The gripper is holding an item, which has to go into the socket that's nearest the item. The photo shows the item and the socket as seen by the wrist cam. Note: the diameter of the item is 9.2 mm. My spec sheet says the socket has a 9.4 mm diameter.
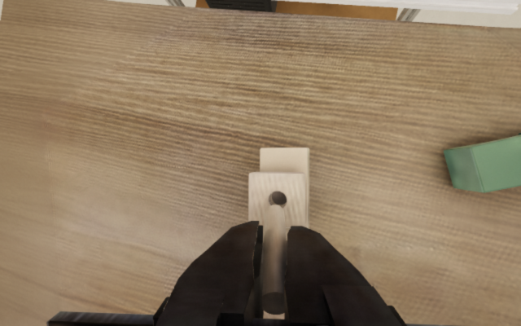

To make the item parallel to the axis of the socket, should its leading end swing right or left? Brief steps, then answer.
Leading end at (274, 212)
30 mm back along its center line: (275, 258)
If it were straight, that would be at (265, 230)
The difference has a component of 9.1 px right
At about 2.77 px/mm, that's 9.1 / 2.77 = 3.3 mm
Its tail end leans asin(3.3 / 30) = 6° that way, so its leading end points left
Final answer: right

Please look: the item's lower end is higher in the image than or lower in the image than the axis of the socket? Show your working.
Leading end at (274, 212), socket at (277, 200)
Gap along the axis ≈ 9.8 mm
Pushed straight in, it lands at (276, 208)
Its miss has a component of 8.4 px toward the bottom of the picture
Scale that way ≈ 1.9 px/mm
Offset = 8.4 / 1.9 = 4.4 mm
Final answer: lower

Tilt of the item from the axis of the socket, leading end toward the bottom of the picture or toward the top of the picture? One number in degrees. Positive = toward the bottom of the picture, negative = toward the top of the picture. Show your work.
Leading end at (274, 212)
30 mm back along its center line: (275, 258)
If it were straight, that would be at (265, 230)
The difference has a component of 29.5 px toward the bottom of the picture
At about 2.8 px/mm, that's 29.5 / 2.8 = 10.5 mm
Its tail end leans asin(10.5 / 30) = 20° that way, so its leading end points toward the top of the picture
Final answer: -20
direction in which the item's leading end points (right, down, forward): [0.06, -0.35, 0.94]
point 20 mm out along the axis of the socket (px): (272, 207)
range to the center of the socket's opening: 12.2 cm
